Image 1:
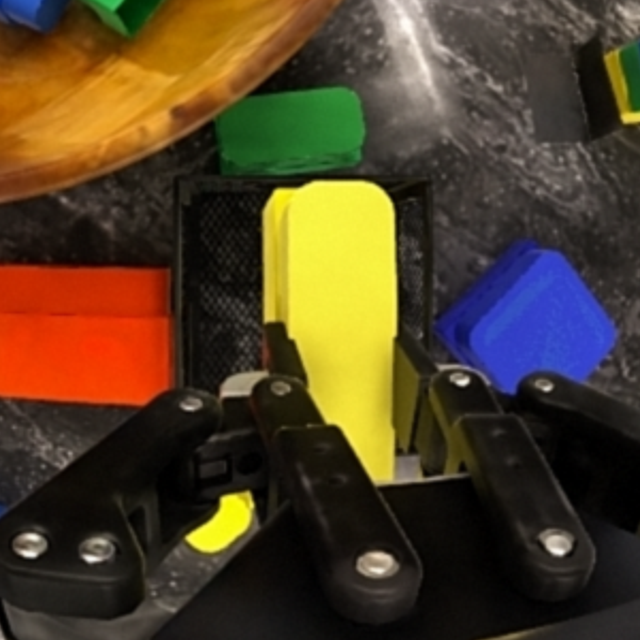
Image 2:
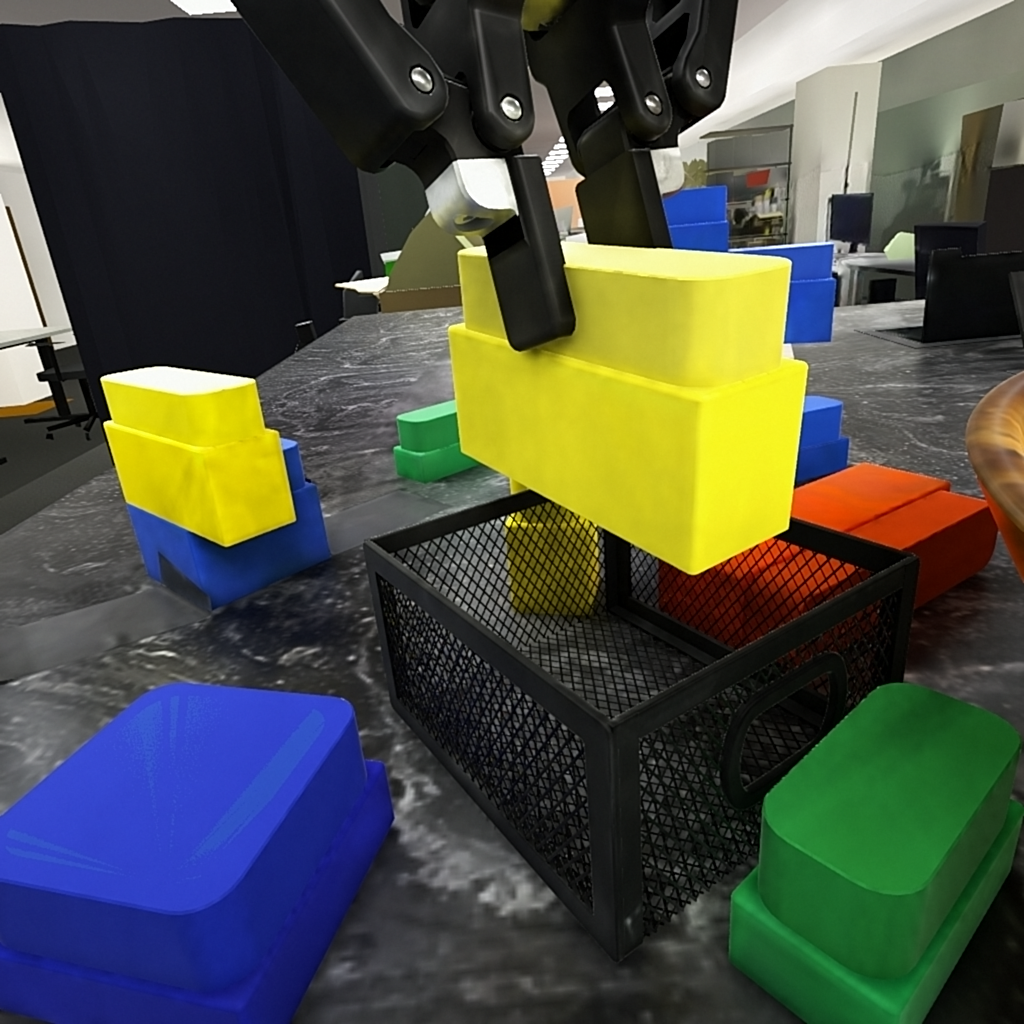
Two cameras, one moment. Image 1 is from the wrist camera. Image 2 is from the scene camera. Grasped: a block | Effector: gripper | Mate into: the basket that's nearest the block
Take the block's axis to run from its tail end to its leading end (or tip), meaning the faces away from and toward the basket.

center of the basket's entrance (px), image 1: (306, 321)
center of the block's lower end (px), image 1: (309, 343)
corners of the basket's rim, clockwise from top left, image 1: (178, 179), (427, 179), (423, 451), (180, 458)
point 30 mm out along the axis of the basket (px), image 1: (317, 331)
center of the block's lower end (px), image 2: (600, 484)
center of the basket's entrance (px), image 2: (613, 548)
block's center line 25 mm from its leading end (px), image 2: (598, 393)
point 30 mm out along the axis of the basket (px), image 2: (609, 440)
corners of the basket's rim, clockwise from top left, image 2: (369, 540), (614, 463), (910, 558), (611, 723)
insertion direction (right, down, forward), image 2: [0.08, 0.92, 0.37]
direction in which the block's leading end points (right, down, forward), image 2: [0.07, 0.89, 0.45]
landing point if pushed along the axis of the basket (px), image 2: (602, 540)
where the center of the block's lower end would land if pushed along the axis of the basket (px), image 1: (303, 337)

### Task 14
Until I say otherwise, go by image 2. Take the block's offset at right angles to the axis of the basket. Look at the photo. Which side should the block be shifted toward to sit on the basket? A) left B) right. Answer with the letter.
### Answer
B

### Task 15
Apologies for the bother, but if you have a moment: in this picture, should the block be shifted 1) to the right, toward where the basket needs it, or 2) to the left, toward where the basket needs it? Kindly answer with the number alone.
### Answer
1

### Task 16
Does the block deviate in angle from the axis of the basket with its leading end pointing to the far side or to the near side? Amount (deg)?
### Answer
far side, 5 degrees

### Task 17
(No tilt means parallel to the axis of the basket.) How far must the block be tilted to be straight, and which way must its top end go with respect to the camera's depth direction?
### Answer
5 degrees, top end away from the camera

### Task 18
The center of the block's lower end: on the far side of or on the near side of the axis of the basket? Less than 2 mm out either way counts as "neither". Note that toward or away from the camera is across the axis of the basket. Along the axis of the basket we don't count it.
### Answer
far side

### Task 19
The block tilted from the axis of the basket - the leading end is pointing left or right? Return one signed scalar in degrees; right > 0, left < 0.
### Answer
-1
